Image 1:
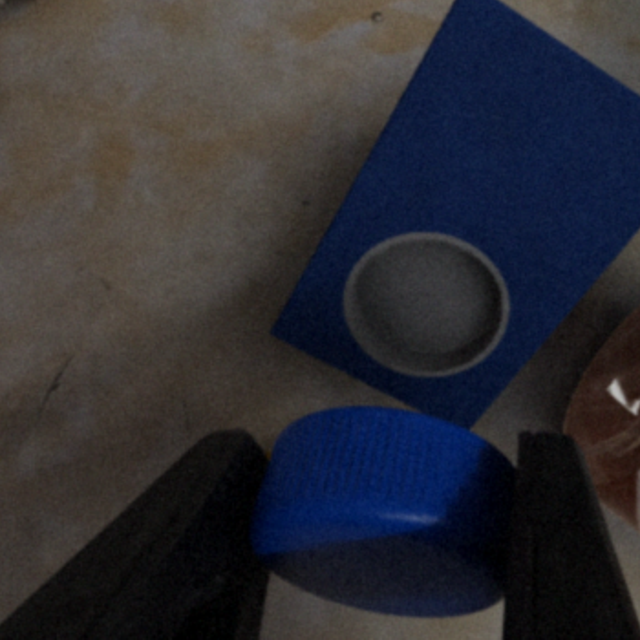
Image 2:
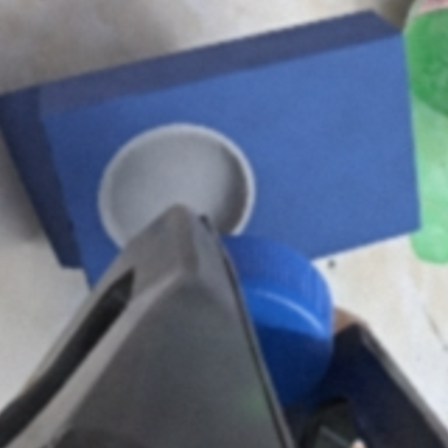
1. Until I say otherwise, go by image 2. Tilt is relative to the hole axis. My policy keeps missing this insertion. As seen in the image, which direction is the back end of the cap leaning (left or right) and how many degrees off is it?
Left, 17 degrees
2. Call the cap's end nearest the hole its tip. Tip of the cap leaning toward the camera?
Yes
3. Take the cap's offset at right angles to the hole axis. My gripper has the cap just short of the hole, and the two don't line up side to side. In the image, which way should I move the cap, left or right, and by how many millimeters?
Left, 3.8 mm
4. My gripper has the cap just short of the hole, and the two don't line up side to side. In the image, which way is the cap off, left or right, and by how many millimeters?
Right, 3.8 mm
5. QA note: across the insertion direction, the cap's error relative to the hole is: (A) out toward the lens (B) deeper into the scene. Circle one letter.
A
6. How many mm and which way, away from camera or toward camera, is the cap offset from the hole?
2.4 mm toward the camera.
